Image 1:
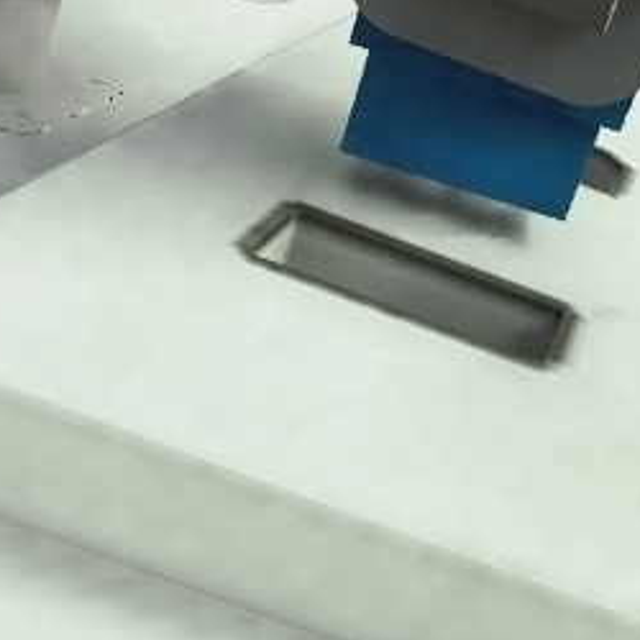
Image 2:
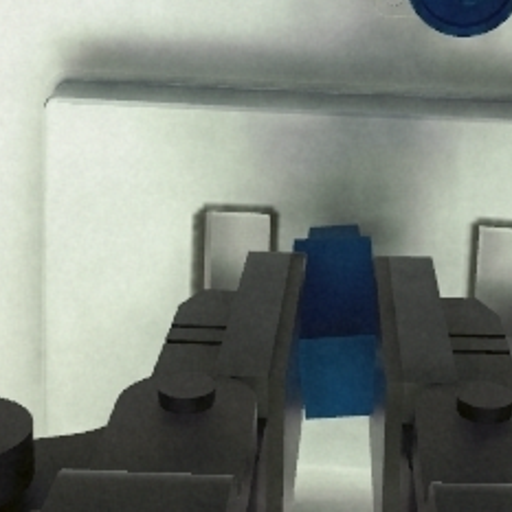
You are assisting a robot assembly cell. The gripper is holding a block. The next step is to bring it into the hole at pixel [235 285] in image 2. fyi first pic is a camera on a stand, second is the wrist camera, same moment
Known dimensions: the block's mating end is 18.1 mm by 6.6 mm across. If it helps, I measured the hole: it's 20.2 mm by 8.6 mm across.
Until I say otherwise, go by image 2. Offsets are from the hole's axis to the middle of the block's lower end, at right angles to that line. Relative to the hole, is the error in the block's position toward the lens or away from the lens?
Toward the lens
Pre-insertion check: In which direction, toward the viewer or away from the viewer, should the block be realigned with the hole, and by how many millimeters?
Away from the viewer, 2.2 mm
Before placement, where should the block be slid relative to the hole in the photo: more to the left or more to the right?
It should be slid more to the left.
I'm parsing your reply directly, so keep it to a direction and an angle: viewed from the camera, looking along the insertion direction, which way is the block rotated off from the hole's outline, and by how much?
counterclockwise 9°
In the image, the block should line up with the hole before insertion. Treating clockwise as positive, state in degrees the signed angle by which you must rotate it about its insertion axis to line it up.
+9°
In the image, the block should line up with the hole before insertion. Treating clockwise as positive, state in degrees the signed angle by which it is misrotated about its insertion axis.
-9°
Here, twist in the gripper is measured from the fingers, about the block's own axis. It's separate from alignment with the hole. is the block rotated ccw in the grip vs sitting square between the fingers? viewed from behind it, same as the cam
yes
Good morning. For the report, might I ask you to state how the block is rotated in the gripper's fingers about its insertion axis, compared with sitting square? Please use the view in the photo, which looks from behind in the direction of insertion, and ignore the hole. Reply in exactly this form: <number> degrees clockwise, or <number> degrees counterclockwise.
8 degrees counterclockwise
